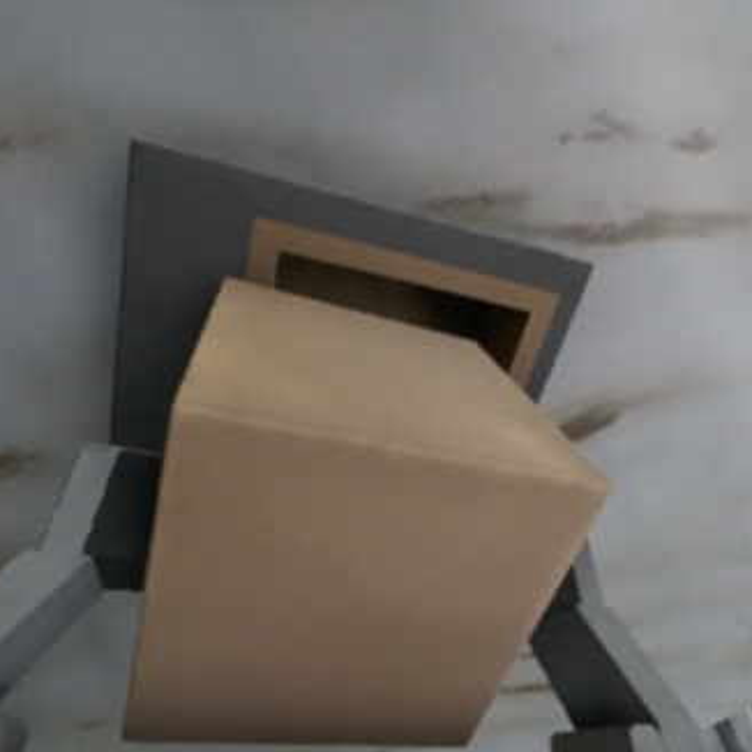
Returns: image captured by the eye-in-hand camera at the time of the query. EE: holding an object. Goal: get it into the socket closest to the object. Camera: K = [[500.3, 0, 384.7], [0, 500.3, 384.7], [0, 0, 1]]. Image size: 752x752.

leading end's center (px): x=327, y=422
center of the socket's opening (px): x=379, y=400
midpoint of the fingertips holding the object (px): x=353, y=491
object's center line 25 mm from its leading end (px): x=333, y=480
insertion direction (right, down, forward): [-0.15, -0.39, 0.91]
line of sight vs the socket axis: 26 degrees
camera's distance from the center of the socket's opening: 12.8 cm
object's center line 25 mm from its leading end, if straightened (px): x=331, y=477
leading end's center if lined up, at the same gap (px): x=380, y=403
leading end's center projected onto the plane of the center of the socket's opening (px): x=326, y=419

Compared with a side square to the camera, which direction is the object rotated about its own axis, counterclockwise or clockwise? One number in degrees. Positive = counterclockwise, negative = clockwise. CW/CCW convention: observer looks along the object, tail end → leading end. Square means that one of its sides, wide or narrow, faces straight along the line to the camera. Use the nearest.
-20

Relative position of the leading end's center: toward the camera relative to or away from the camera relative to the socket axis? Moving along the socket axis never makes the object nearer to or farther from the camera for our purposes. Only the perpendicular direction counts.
away

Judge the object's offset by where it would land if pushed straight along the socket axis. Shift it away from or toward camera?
Toward

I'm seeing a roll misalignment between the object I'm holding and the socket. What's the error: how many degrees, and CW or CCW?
2° CW
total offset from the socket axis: 14.3 mm
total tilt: 2 degrees
